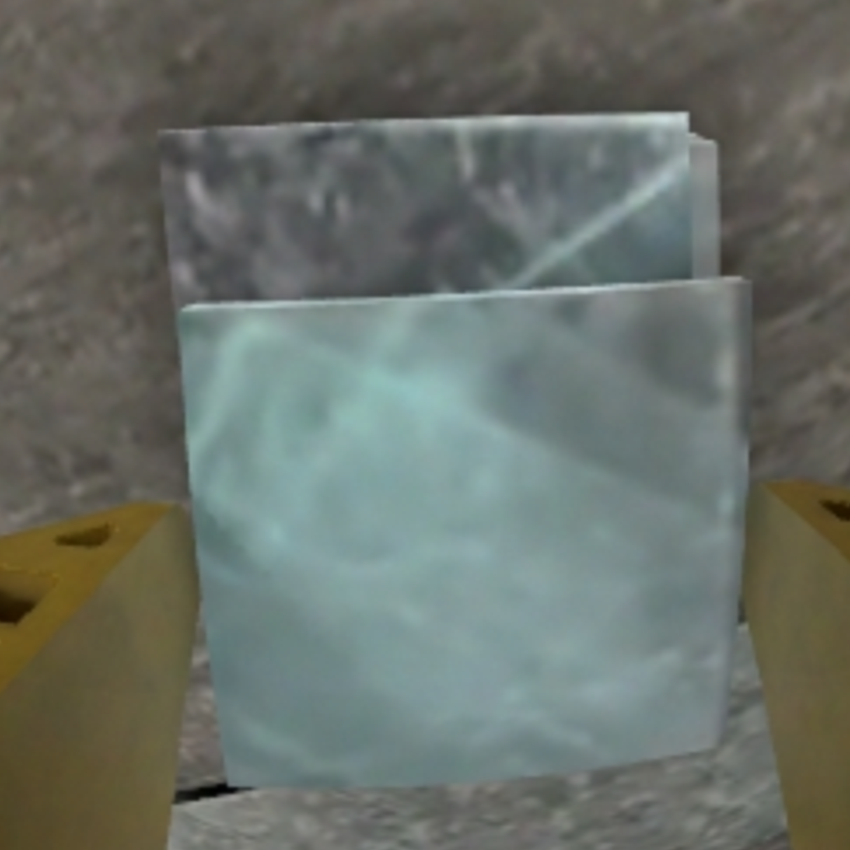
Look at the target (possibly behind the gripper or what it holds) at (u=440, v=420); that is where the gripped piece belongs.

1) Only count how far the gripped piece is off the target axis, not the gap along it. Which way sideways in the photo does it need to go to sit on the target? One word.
left
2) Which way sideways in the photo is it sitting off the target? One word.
right
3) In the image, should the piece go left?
Yes
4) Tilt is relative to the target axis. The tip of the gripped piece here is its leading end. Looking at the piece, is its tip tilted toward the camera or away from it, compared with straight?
away
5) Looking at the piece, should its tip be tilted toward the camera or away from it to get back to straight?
toward
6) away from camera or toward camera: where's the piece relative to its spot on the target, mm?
away from camera, 15 mm
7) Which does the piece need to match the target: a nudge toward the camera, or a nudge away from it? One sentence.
It needs a nudge toward the camera.
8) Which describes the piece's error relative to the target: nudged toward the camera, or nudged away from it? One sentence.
It's nudged away from the camera.
